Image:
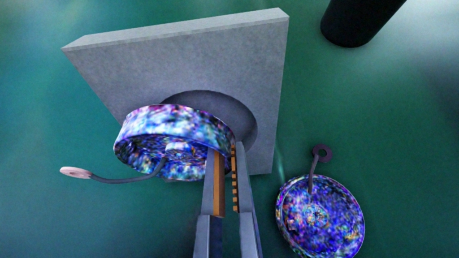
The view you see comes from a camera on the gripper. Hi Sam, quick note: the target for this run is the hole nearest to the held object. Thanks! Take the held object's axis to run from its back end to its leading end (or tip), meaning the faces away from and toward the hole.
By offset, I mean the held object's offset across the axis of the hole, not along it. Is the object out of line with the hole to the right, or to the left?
left

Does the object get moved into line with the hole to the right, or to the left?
right

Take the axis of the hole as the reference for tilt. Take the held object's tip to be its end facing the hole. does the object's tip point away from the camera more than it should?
no

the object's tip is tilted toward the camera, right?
yes
